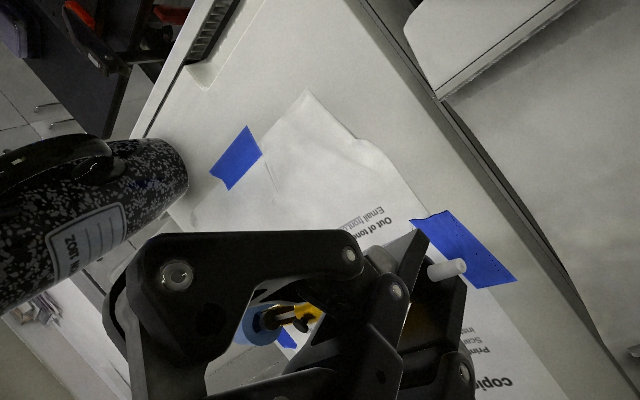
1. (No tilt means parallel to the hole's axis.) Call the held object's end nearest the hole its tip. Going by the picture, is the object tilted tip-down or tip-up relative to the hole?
tip-down
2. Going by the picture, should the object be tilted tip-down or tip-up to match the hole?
tip-up
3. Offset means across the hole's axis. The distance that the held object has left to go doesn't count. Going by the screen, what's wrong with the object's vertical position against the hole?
It's high
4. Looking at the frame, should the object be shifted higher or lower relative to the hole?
Lower
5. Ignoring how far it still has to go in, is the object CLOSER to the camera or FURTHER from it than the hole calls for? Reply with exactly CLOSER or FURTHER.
FURTHER
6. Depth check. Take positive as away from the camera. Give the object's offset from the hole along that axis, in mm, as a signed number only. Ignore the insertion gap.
+2
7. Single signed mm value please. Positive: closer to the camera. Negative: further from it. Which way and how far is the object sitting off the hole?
-2
